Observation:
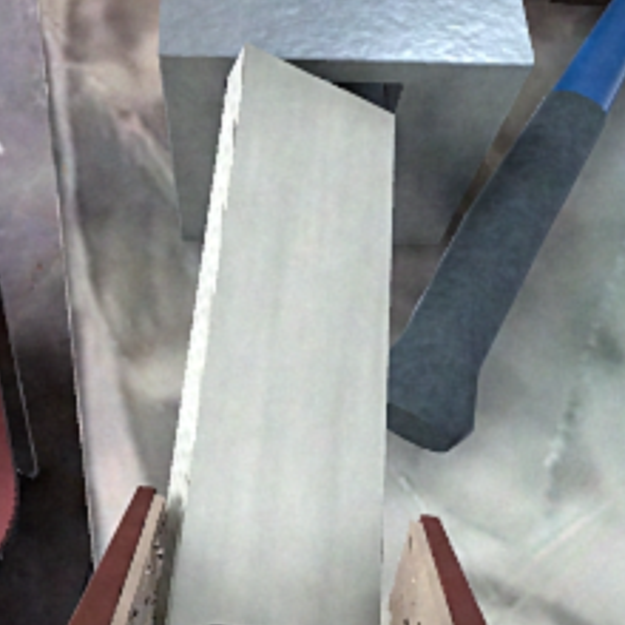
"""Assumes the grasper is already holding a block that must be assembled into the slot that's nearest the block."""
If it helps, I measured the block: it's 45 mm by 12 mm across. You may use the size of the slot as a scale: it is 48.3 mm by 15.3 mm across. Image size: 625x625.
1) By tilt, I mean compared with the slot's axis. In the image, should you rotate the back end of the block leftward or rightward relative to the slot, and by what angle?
Rightward, 6.0°
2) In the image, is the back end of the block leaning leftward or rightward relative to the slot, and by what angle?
Leftward, 6.0°
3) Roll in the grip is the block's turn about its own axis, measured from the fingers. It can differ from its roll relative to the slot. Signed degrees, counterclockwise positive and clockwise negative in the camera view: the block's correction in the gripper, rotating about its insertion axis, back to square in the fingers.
22.5°
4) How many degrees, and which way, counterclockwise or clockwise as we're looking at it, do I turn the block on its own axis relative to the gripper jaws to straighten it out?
22.5 degrees counterclockwise
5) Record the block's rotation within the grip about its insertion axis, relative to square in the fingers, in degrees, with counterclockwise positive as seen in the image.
-22.5°
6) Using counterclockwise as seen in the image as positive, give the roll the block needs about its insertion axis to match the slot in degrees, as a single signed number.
22.2
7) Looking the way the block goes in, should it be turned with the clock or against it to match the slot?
Against it
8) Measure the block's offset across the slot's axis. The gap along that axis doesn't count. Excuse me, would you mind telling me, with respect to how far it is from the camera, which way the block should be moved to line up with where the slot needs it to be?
Farther from the camera
